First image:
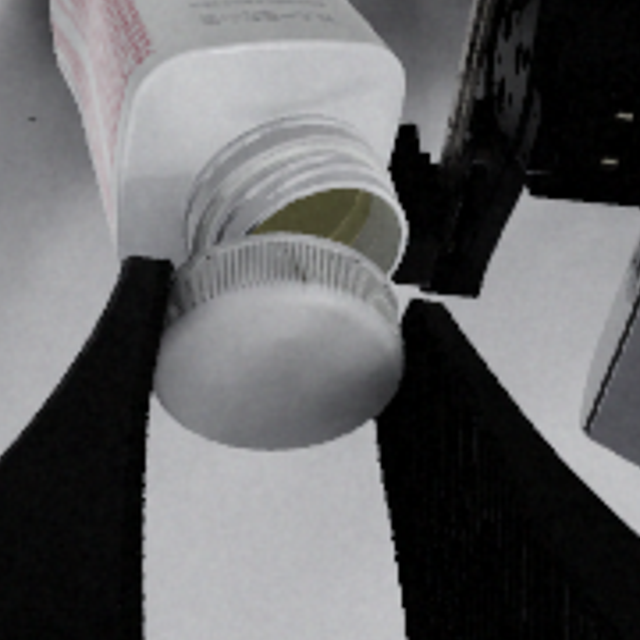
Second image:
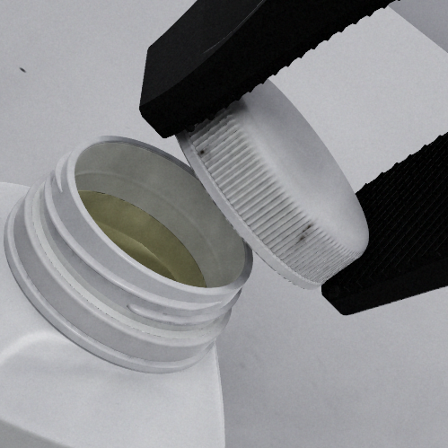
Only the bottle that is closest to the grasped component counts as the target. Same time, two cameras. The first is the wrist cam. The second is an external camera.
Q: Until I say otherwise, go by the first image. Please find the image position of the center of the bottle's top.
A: (318, 263)
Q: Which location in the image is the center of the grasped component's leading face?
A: (276, 320)
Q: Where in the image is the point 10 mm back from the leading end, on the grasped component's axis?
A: (277, 372)
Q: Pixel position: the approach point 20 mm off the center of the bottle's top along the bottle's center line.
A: (367, 350)
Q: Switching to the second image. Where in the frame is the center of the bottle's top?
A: (163, 211)
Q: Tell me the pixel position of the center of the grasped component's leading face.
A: (245, 190)
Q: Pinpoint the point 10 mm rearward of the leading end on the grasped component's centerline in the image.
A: (293, 154)
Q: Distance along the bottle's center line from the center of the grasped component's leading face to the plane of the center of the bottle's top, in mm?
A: 8.6 mm
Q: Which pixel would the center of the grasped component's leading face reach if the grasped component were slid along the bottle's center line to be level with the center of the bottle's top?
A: (217, 225)
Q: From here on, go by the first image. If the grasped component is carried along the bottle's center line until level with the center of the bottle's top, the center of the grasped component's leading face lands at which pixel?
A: (259, 283)
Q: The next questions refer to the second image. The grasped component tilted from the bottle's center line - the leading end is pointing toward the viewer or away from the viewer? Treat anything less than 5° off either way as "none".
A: Toward
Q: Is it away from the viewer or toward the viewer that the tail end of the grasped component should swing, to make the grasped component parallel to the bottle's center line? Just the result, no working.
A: Toward
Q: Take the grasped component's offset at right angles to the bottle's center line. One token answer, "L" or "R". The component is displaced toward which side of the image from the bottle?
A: R
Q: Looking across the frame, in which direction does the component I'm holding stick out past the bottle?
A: To the right.
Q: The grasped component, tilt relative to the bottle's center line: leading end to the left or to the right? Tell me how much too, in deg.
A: Left, 15°
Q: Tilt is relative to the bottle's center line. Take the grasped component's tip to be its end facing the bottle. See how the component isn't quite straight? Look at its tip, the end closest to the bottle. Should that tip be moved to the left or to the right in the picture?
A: Right
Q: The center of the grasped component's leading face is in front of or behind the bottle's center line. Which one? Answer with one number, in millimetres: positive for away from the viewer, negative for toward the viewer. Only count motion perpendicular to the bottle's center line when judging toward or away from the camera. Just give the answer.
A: +7.0
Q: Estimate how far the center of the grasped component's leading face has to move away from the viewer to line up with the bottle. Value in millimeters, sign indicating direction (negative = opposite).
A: -7.0
